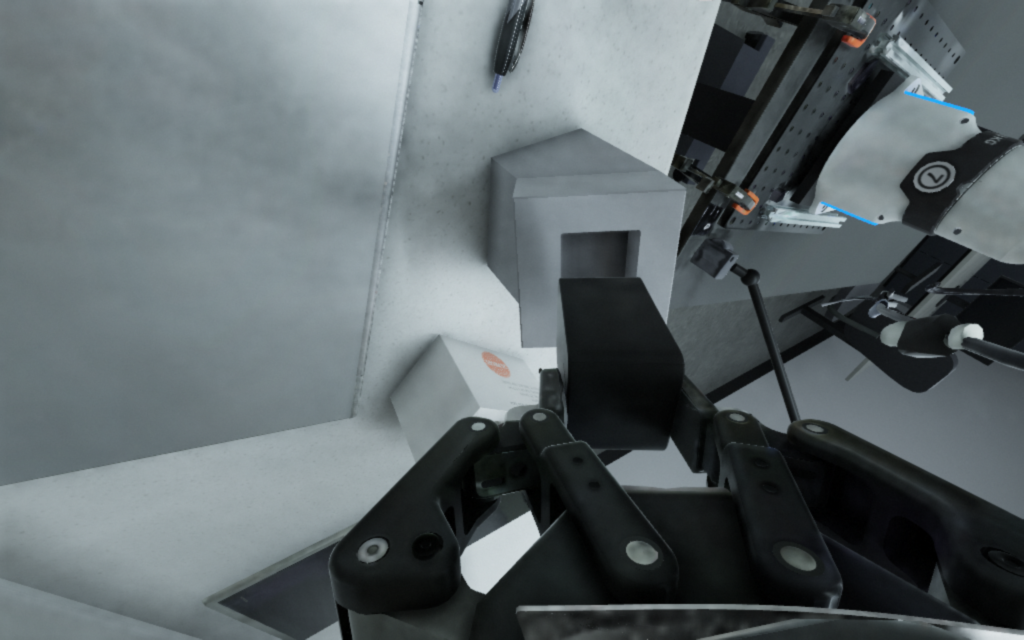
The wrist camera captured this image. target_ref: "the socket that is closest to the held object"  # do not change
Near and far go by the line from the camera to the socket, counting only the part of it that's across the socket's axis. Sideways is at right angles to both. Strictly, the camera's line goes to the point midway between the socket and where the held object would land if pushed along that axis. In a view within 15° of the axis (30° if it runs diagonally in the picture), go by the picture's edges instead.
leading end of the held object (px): (594, 313)
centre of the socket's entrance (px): (598, 274)
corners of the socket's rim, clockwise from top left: (560, 233), (641, 229), (632, 312), (560, 314)
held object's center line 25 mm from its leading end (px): (601, 339)
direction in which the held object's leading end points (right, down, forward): [0.05, -0.50, 0.86]
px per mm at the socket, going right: 1.8
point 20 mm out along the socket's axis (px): (603, 289)
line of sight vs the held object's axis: 30.2°
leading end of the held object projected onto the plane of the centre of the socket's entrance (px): (588, 288)
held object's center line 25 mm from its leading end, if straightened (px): (601, 339)

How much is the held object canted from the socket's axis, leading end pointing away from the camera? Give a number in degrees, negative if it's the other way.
-0.3

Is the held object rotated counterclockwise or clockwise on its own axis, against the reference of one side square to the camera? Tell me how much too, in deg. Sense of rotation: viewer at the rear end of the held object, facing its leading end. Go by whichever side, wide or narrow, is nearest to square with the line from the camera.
16.4° clockwise

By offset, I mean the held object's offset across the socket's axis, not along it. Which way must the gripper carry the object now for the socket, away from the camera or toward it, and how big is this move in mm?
Toward the camera, 7 mm.

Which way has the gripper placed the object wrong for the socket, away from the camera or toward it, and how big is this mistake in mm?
Away from the camera, 7 mm.

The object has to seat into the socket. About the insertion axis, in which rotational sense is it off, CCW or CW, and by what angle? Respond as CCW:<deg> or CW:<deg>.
CW:1.9

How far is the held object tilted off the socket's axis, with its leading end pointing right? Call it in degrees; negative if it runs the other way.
0.1
